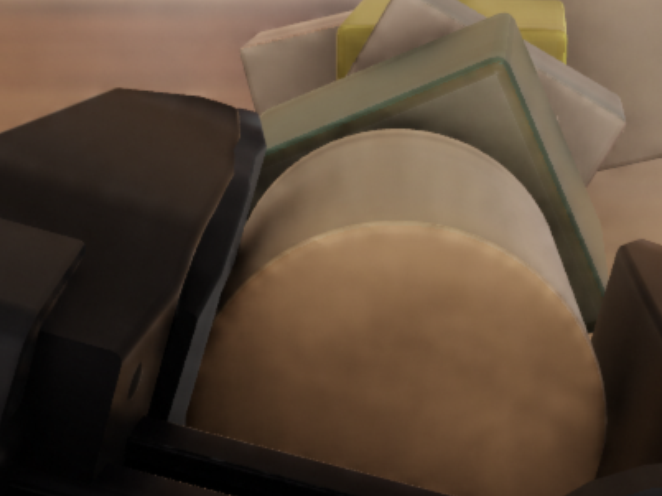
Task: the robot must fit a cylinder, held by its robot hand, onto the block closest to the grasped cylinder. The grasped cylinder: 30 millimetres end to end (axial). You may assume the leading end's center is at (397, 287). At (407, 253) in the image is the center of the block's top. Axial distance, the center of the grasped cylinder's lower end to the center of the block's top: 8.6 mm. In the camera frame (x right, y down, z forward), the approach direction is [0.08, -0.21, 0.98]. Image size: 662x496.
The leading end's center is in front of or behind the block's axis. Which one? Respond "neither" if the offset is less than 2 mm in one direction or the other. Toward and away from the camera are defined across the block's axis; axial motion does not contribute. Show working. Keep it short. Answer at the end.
Leading end at (397, 287), block at (407, 253)
Gap along the axis ≈ 8.6 mm
Pushed straight on, it lands at (405, 257)
Its miss has a component of 4.3 px away from the viewer
Scale that way ≈ 10.52 px/mm
Offset = 4.3 / 10.52 = 0.4 mm
So: neither

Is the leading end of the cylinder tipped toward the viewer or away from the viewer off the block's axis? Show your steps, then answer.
Leading end at (397, 287)
30 mm back along its center line: (396, 425)
If it were straight, that would be at (354, 430)
The difference has a component of 16.5 px toward the viewer
At about 14.08 px/mm, that's 16.5 / 14.08 = 1.2 mm
Its rear end leans asin(1.2 / 30) = 2° that way, so its leading end points away from the viewer
So: Away
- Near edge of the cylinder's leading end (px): (442, 133)
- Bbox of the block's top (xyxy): [196, 53, 619, 440]
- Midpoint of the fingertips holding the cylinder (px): (405, 300)
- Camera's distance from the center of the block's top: 13.9 cm
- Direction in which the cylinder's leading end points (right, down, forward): [-0.01, -0.19, 0.98]
